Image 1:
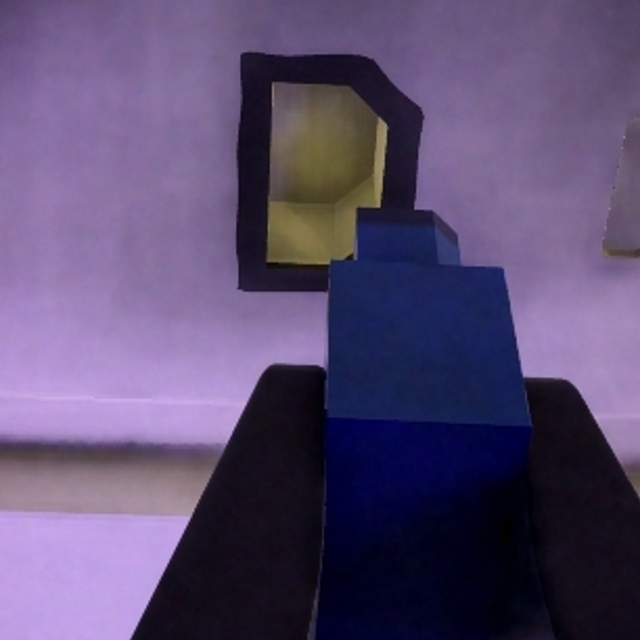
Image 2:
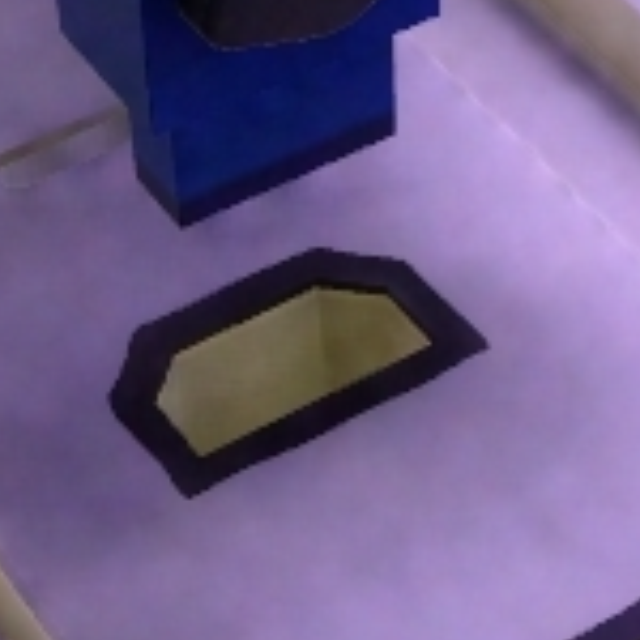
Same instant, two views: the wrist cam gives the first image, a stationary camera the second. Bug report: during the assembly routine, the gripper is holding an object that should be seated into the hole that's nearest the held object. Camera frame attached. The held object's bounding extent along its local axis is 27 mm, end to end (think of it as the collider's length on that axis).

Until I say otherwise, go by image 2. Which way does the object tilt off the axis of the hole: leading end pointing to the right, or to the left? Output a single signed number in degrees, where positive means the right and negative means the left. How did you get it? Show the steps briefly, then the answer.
Leading end at (259, 146)
10 mm back along its center line: (251, 28)
If it were straight, that would be at (246, 27)
The difference has a component of 4.5 px to the right
At about 15.9 px/mm, that's 4.5 / 15.9 = 0.3 mm
Its back end leans asin(0.3 / 10) = 2° that way, so its leading end points to the left
Answer: -2

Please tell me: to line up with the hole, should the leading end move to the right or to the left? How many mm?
right, 0.1 mm

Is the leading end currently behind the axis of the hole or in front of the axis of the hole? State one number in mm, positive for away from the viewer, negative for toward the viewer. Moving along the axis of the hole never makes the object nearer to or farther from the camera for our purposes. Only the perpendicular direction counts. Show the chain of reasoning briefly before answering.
Image 2: leading end at (259, 146), hole at (282, 353)
Image 1: leading end at (399, 295), hole at (326, 181)
Let g be the gap along the axis, d the offset away from image 2's camera, and s the offset to the right in image 2
s ≈ -0.1 mm
In image 2 it looks 13.7 mm out along the axis: 0.7 g + 0.71 d = 13.7
In image 1 it looks 5.7 mm across the axis (right is positive): 0.86 d - 0.51 s = 5.7
Solving: g = 12.9 mm, d = 6.6 mm
Answer: +6.6
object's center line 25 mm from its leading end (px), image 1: (412, 527)
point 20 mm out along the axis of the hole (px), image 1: (328, 317)
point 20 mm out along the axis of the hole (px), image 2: (258, 129)
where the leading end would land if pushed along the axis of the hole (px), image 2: (274, 286)
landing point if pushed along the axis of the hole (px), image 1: (391, 212)
